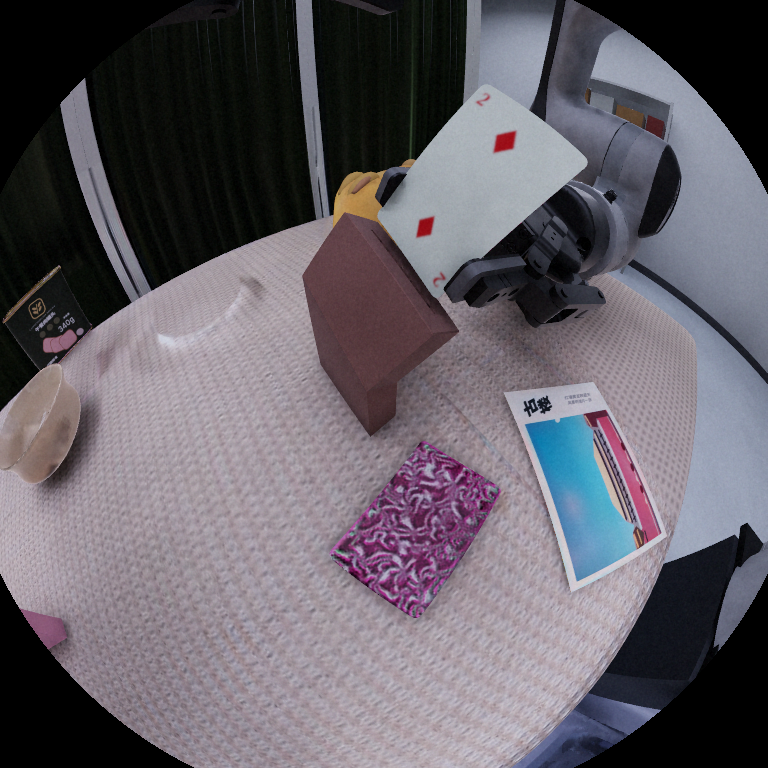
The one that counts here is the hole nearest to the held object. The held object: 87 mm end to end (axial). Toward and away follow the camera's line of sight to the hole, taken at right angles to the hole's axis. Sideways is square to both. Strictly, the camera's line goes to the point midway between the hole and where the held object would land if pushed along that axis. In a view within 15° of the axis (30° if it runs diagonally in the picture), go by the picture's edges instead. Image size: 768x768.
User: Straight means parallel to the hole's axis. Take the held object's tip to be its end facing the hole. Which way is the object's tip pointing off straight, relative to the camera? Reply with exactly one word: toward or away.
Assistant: away
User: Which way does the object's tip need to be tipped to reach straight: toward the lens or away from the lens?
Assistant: Toward the lens, by 8°.
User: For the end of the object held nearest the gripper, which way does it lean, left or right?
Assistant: left
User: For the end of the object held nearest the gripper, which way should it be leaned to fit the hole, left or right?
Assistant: right
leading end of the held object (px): [403, 253]
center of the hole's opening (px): [400, 267]
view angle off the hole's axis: 69°
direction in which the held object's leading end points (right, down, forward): [-0.53, 0.43, 0.74]
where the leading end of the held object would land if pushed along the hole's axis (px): [395, 262]
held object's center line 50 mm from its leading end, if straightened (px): [477, 177]
